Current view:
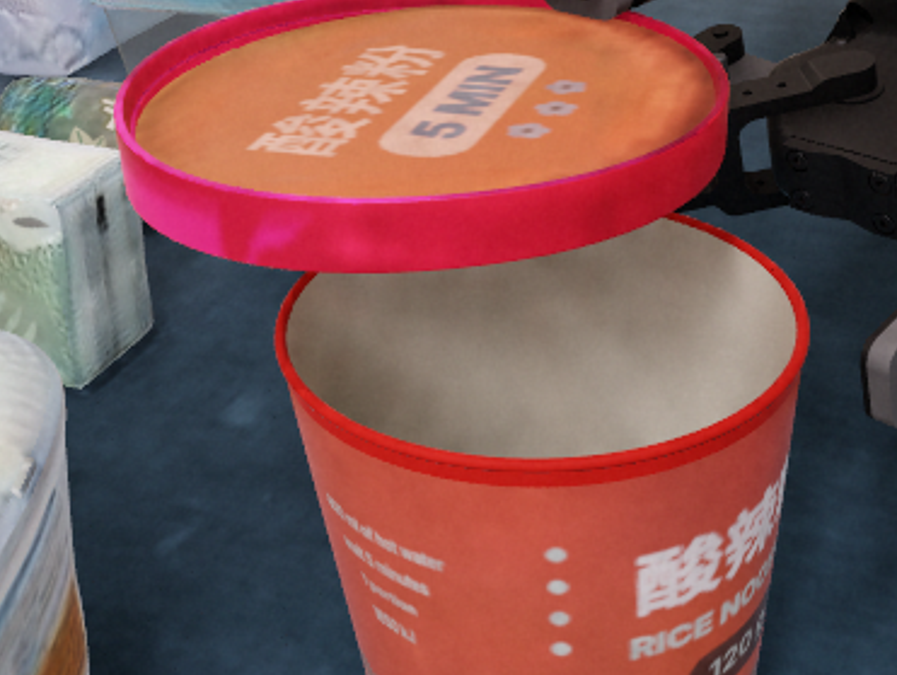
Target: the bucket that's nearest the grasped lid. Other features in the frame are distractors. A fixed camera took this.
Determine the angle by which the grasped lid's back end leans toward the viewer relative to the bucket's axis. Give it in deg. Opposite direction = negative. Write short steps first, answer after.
If it were straight, the grasped lid would be seen about 66° from end-on
It's seen about 67° from end-on
Its back end leans 67 - 66 = 1° away from the viewer, so its leading end points toward the viewer
Answer: -1

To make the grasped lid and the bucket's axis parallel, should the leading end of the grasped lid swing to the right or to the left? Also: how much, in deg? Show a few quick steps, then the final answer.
Leading end at [417, 142]
10 mm back along its center line: [412, 97]
If it were straight, that would be at [412, 97]
The difference has a component of 0.6 px to the left
At about 4.99 px/mm, that's 0.6 / 4.99 = 0.1 mm
Its back end leans asin(0.1 / 10) = 1° that way, so its leading end points to the right
Answer: 1° left

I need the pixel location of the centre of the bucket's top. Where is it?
[531, 308]

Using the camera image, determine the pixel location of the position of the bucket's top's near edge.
[553, 467]

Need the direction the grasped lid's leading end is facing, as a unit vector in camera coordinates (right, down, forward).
[0.13, 0.92, 0.36]

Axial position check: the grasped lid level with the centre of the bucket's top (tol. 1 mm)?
No

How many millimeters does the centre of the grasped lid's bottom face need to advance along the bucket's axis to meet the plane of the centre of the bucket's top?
40.2 mm

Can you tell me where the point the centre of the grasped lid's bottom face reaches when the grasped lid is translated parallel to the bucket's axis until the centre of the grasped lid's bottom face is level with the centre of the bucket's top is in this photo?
[432, 314]
